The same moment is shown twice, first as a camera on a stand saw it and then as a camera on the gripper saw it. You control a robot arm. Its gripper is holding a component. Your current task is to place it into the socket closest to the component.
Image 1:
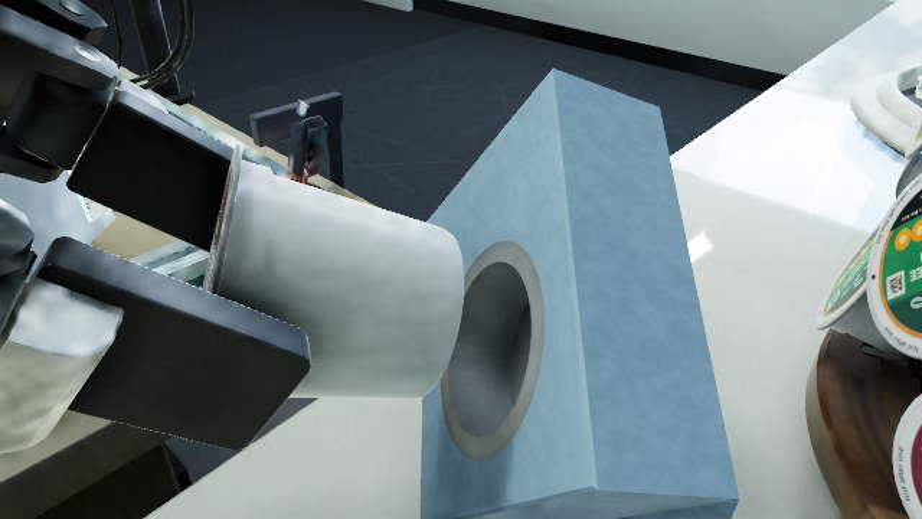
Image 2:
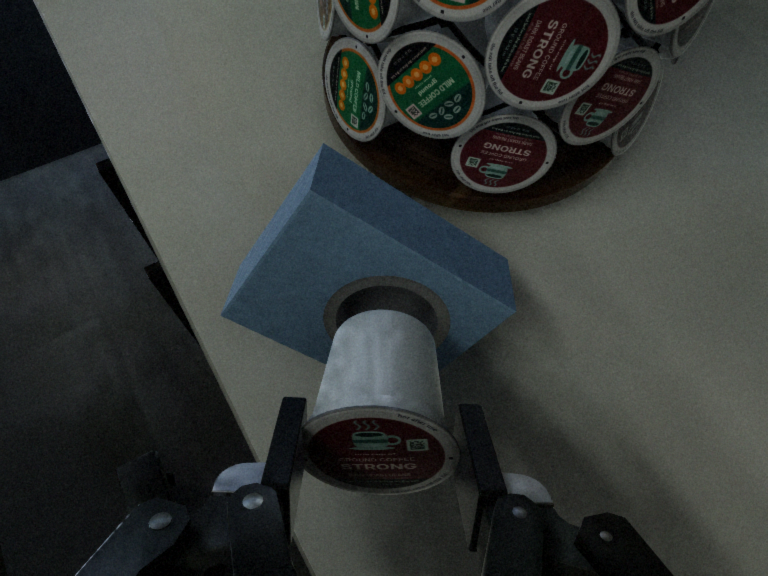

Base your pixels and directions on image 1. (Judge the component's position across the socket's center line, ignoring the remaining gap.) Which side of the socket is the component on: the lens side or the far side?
the lens side
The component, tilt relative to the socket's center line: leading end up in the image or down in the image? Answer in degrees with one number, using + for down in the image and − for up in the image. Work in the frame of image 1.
0
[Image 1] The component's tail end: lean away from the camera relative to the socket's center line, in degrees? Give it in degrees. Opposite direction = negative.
0
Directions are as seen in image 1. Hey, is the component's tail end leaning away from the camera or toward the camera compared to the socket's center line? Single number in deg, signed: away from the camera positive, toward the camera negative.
0
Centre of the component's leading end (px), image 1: (430,313)
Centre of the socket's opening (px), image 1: (485,347)
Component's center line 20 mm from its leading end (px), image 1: (338,297)
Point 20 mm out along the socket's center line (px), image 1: (401,334)
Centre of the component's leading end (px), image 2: (384,342)
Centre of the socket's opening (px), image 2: (386,323)
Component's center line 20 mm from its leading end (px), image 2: (380,388)
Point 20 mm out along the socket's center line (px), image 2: (383,363)
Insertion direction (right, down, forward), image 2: [0.06, -0.68, 0.73]
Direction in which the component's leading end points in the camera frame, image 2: [0.06, -0.69, 0.72]
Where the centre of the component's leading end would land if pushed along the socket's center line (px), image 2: (386,311)
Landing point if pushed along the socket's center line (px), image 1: (495,324)
